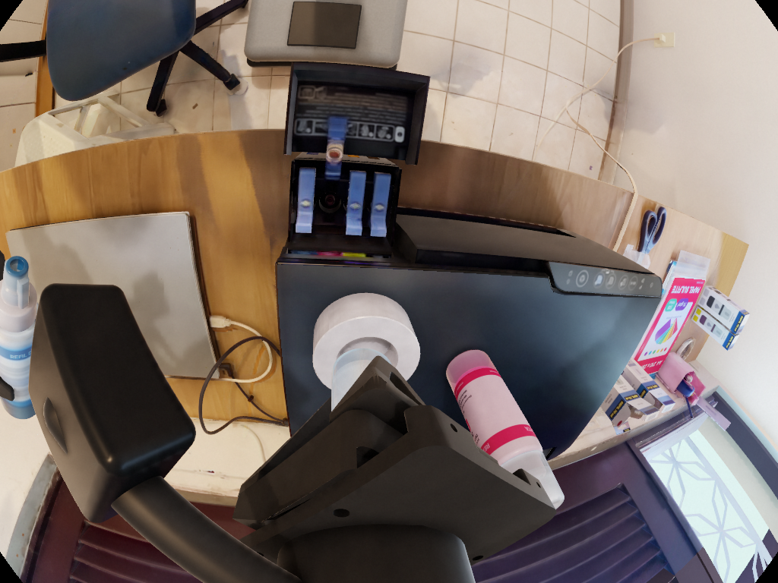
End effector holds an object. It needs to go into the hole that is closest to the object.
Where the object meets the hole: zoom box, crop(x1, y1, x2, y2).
crop(280, 300, 410, 430)
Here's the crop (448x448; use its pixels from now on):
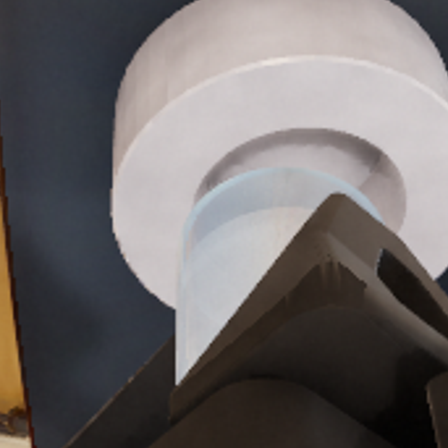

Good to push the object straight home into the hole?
Not yet. Swing the object's rear end 3° to the right and 10° further from the camera, pivoting on its leading end. Move the object 4.0 mm to the right and 4.1 mm further from the camera. Then guide it straight in.
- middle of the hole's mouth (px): [300, 213]
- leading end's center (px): [283, 256]
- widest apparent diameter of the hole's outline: 216 px
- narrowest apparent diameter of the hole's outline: 159 px
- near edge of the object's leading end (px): [269, 165]
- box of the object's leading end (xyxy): [176, 165, 389, 339]
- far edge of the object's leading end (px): [297, 338]
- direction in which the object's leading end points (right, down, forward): [-0.11, -0.34, 0.94]
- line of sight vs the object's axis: 34°
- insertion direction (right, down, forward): [-0.17, -0.49, 0.86]
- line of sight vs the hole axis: 42°

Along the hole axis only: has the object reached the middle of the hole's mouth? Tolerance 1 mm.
no
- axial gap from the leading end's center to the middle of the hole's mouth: 14.6 mm
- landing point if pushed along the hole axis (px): [275, 199]
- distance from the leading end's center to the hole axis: 5.7 mm
